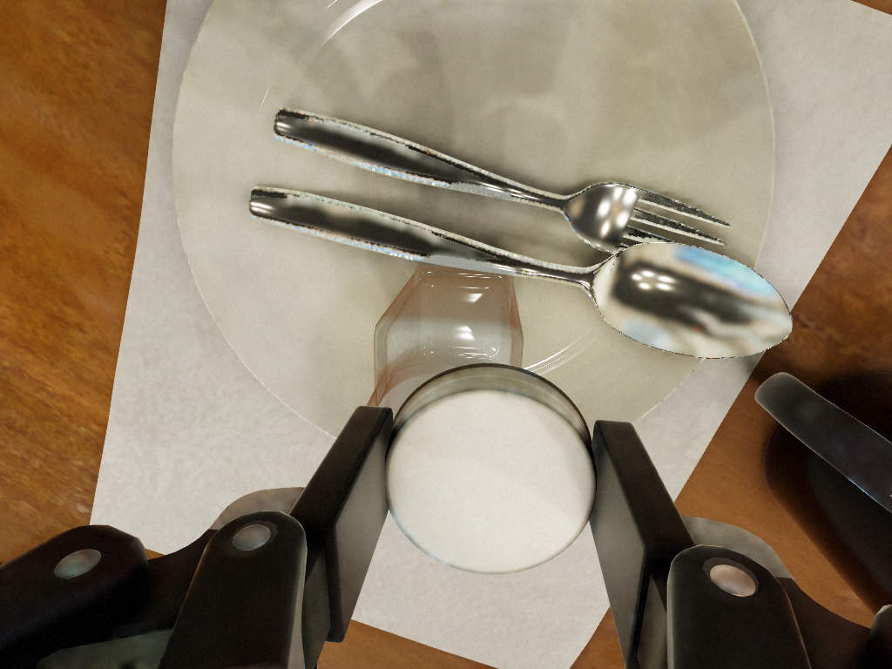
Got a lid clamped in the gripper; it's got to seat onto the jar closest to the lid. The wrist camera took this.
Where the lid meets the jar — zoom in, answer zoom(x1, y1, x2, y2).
zoom(260, 200, 700, 640)
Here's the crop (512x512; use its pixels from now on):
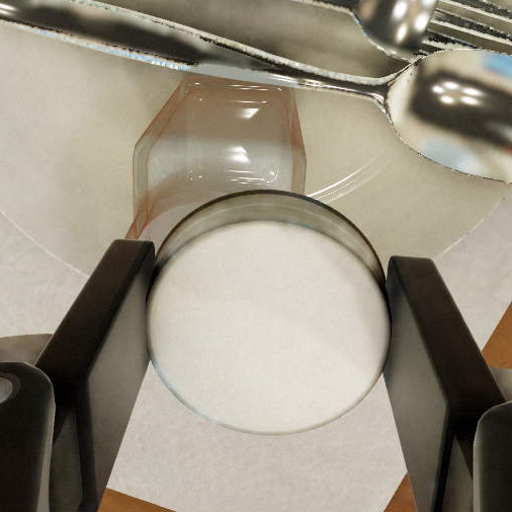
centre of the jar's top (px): (206, 273)
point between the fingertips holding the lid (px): (265, 290)
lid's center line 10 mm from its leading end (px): (264, 330)
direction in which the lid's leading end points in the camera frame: [0.09, -0.29, 0.95]
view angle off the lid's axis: 30°
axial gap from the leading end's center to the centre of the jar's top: 12.9 mm
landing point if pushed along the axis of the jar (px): (266, 265)
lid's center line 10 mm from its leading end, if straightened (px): (265, 331)
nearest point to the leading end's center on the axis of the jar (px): (199, 308)

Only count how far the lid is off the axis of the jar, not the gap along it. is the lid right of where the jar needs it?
yes

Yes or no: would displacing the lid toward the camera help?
No
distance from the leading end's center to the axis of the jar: 12.6 mm
